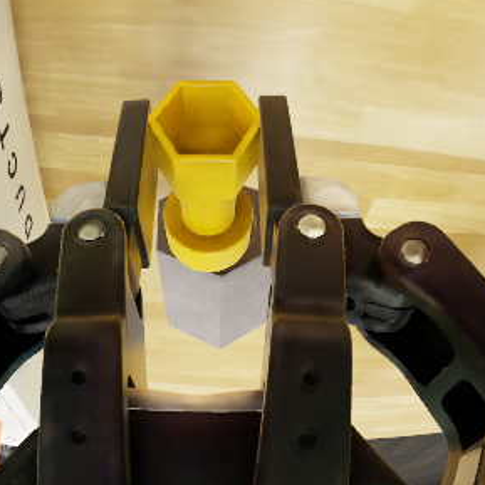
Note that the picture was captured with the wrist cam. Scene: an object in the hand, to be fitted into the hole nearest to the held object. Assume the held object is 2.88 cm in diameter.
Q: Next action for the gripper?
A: Tilt the object's tail end 16° away from the camera, pivoting on its leading end. Move the object 3.2 mm right and 12.5 mm away from the camera. Then slide it straight in.
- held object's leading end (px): x=208, y=234
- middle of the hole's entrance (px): x=217, y=221
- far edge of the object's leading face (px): x=208, y=198
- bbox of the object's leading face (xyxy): [167, 198, 249, 272]
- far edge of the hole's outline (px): x=216, y=193
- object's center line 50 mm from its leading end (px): x=206, y=153
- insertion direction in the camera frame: [0.06, 0.74, 0.66]
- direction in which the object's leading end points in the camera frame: [0.06, 0.54, 0.84]
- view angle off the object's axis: 25°
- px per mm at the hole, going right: 2.6
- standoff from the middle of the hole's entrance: 7.3 mm
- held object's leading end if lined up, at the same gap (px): x=216, y=208
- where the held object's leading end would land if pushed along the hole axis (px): x=209, y=247
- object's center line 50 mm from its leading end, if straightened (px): x=204, y=118
